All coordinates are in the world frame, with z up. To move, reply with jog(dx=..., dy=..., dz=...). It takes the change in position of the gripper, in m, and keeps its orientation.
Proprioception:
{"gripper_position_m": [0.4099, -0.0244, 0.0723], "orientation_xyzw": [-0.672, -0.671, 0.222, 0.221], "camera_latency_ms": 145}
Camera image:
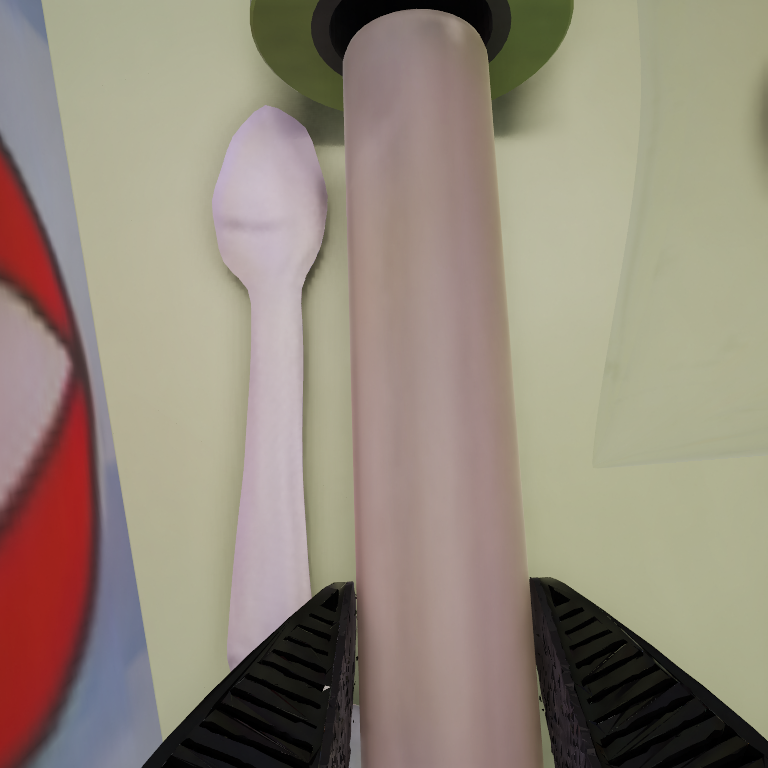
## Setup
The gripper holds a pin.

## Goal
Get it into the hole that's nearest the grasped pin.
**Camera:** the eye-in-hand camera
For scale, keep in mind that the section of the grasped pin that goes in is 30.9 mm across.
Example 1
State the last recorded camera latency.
145 ms
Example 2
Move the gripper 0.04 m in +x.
jog(dx=0.0400, dy=0.0000, dz=0.0000)
